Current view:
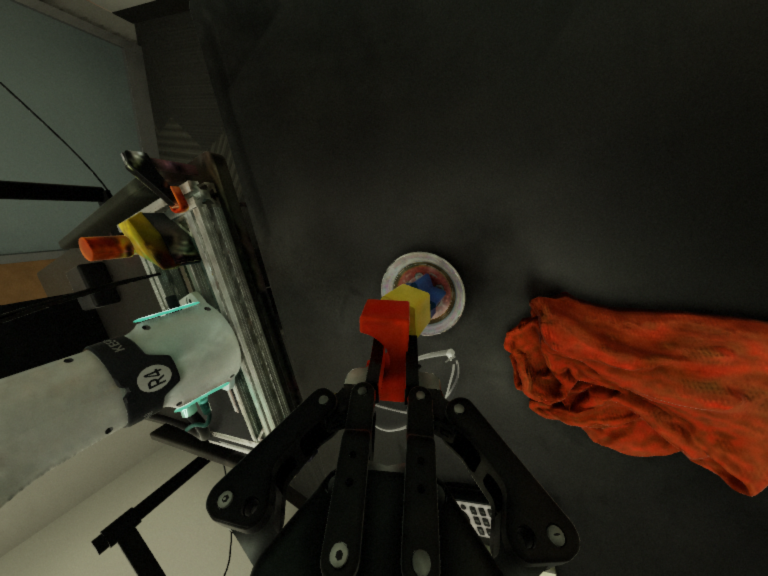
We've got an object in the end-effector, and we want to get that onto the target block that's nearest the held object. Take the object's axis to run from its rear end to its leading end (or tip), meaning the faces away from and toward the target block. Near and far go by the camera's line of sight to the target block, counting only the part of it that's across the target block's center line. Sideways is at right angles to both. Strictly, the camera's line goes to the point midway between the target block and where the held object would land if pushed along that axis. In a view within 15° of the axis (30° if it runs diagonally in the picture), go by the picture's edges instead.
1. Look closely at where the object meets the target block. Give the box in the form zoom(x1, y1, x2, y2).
zoom(320, 260, 470, 410)
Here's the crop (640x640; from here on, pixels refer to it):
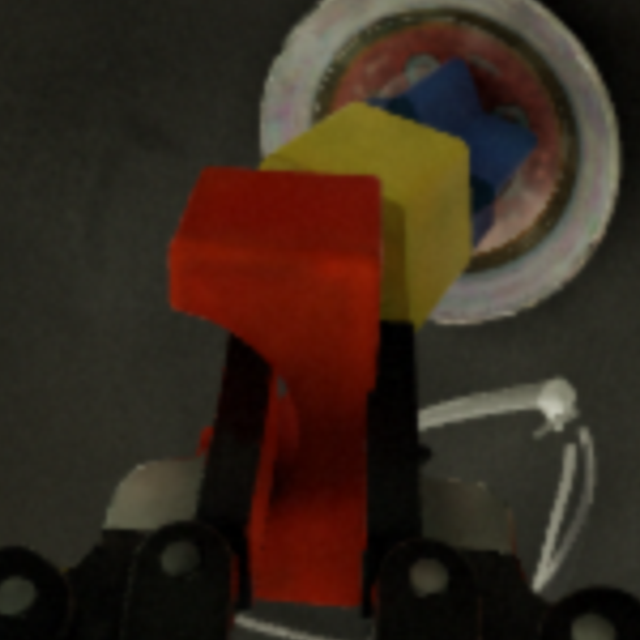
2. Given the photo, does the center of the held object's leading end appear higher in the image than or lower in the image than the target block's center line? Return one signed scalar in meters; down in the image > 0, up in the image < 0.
0.005
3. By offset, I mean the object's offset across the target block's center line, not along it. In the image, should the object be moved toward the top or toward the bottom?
Top
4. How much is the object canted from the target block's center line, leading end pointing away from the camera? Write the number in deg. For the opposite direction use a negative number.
9.9
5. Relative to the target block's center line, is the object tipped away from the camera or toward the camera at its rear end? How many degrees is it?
9.9° toward
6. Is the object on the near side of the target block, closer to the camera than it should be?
No
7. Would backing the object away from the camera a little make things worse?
Yes
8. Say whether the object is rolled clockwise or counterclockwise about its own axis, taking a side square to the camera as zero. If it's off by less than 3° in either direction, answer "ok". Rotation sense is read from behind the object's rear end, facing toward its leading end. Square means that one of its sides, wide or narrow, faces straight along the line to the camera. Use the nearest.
counterclockwise
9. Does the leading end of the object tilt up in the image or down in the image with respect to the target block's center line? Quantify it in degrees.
17.2° up
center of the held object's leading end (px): (287, 332)
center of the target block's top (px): (310, 266)
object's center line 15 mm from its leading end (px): (279, 382)
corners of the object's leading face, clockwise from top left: (201, 163), (382, 173), (365, 484), (203, 472)
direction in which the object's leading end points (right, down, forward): [0.10, -0.34, 0.94]
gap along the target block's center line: 0.009 m
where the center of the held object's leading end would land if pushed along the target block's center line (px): (307, 310)
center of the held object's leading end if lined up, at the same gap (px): (289, 285)
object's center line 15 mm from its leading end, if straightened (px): (248, 372)
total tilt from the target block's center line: 19.8°
